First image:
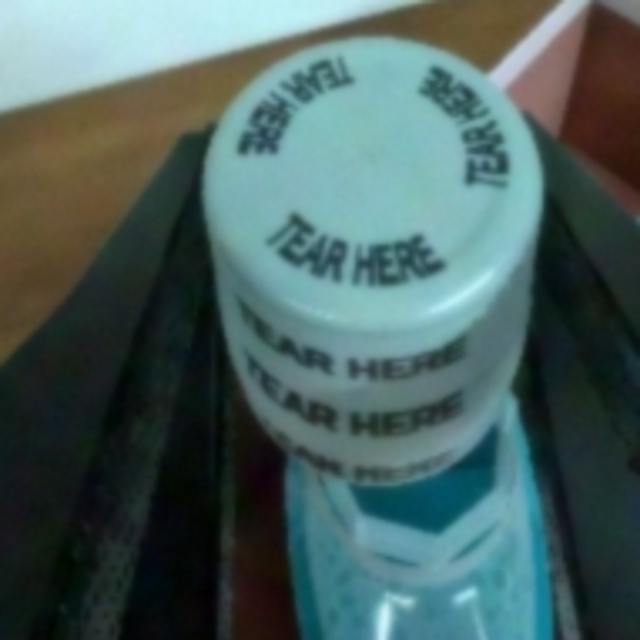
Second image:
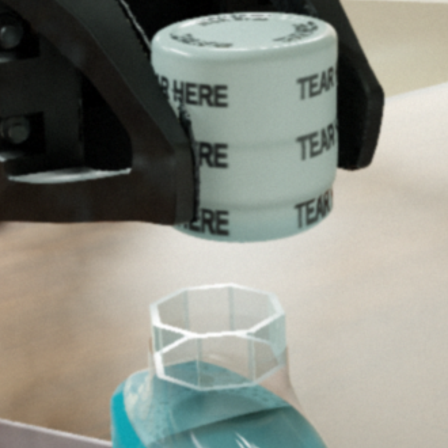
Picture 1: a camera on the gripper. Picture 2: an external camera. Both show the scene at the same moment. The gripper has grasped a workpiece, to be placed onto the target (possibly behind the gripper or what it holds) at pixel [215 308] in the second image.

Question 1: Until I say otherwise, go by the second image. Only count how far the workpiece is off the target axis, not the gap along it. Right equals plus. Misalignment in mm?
6.0 mm
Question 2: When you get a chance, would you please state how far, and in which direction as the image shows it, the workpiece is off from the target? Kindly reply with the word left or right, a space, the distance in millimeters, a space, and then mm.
right 6.0 mm
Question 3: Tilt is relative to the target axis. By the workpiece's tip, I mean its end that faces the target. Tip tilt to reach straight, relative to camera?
5° toward the camera.
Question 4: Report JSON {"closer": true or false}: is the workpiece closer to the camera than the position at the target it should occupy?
{"closer": true}
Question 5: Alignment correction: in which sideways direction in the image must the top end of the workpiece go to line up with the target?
Left
